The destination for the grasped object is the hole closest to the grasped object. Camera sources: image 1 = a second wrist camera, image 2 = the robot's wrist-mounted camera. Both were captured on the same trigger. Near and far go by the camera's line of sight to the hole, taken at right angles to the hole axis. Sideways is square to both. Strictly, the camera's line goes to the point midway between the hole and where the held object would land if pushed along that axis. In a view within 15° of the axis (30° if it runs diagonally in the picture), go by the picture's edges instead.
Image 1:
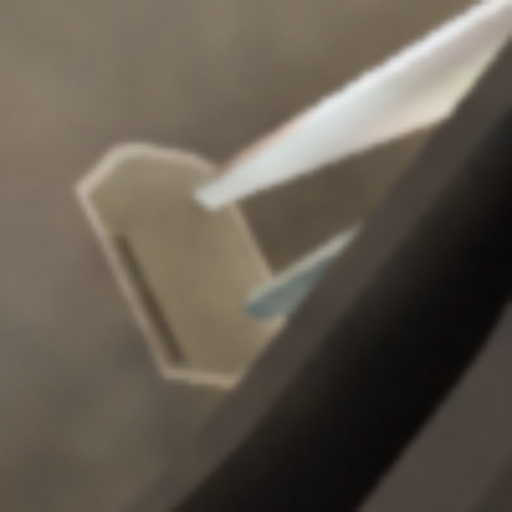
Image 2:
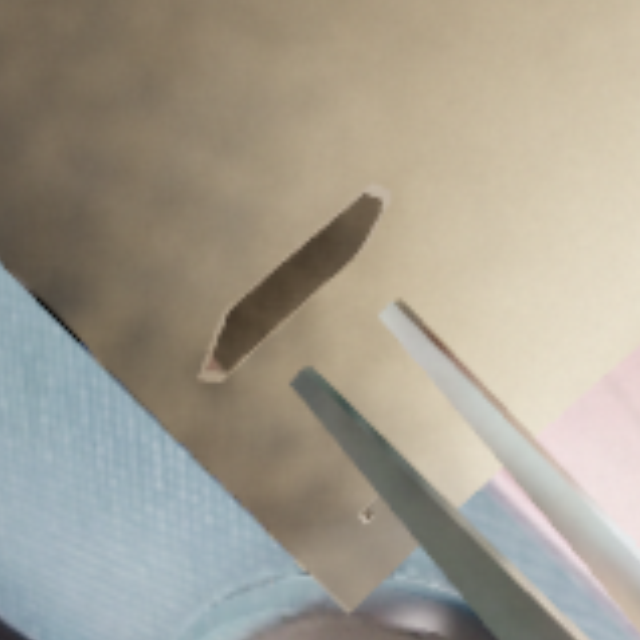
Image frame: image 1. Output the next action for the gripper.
Swing the grasped object's tail end 3° to the far side, pivoting on its leading end. Then push it straight in.
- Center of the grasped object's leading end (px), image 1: (230, 250)
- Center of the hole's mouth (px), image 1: (191, 270)
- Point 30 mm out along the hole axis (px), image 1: (404, 142)
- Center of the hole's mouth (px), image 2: (293, 283)
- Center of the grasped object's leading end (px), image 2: (342, 338)
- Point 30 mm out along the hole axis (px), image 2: (602, 599)
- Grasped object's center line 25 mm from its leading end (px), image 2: (593, 611)
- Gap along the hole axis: 5.3 mm
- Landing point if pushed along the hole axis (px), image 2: (292, 286)
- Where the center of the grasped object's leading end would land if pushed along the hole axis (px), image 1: (197, 270)

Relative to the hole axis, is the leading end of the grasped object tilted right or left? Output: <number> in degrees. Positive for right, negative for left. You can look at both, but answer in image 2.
2

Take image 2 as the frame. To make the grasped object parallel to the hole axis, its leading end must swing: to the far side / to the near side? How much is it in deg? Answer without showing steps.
Near side, 3°

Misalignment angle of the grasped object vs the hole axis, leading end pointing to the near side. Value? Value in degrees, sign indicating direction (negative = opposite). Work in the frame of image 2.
-3
